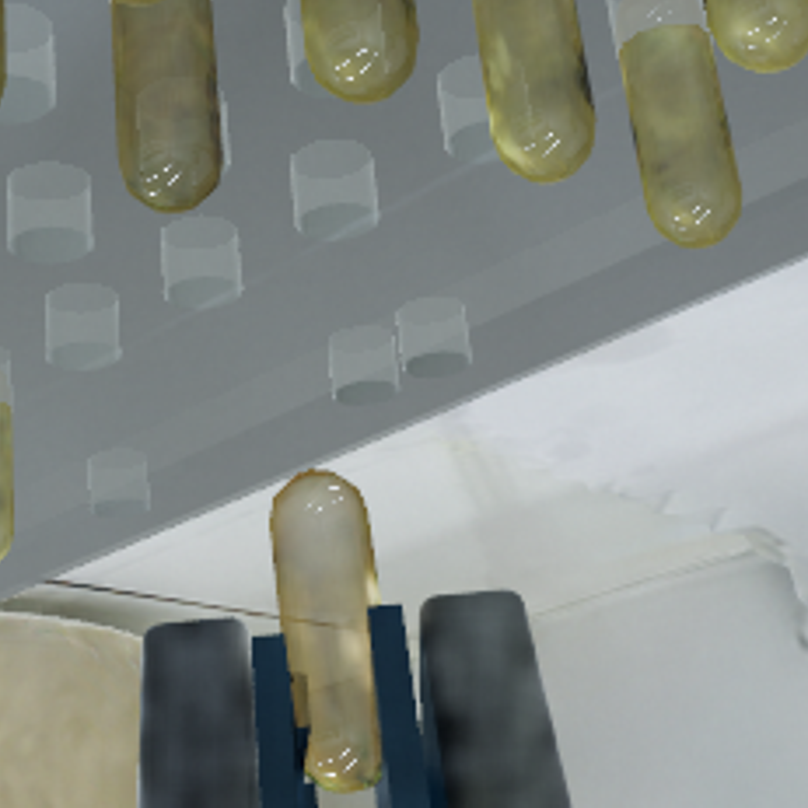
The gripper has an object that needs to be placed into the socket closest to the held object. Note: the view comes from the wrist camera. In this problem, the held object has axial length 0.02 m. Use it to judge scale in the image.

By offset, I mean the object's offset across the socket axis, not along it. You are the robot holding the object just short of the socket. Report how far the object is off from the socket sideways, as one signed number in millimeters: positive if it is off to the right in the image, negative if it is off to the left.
-4.2 mm

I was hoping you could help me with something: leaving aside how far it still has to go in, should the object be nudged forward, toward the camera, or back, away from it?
forward

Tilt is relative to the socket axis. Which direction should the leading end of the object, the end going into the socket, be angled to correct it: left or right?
right

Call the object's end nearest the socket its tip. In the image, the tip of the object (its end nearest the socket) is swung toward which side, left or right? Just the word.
left

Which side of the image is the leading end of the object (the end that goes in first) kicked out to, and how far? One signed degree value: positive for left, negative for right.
2°

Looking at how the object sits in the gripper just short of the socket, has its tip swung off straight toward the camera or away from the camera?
Its tip has swung 5° away from the camera.
